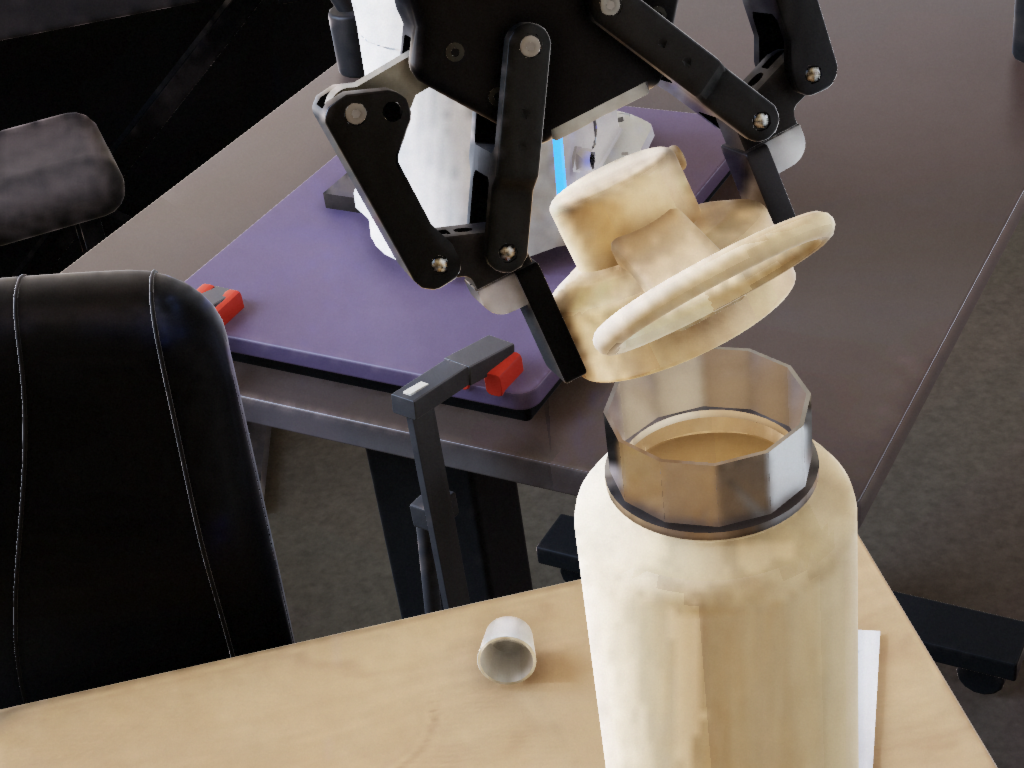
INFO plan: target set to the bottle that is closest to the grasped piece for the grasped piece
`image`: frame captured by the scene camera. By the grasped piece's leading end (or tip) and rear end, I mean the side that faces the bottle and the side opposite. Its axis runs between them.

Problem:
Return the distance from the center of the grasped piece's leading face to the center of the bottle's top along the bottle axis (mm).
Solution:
30.3
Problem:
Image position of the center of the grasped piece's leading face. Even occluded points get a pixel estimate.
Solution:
(686, 324)
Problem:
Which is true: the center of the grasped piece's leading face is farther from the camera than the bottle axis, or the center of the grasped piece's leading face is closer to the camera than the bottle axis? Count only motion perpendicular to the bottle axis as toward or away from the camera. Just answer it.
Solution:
Closer
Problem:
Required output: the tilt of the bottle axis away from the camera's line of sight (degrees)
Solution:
55
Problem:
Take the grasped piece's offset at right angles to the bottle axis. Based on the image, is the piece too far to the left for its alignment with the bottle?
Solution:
Yes
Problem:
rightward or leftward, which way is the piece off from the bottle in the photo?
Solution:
leftward
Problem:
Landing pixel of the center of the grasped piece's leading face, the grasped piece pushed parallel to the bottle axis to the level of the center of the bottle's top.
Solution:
(693, 406)
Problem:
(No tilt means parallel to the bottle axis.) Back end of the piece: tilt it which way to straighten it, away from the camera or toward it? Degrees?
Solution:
Toward the camera, 15°
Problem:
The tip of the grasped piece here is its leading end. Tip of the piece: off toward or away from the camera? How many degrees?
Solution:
Toward, 15°
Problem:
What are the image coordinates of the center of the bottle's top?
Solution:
(706, 403)
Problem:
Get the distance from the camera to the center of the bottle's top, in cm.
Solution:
51.4 cm
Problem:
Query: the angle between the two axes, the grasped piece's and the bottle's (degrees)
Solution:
25
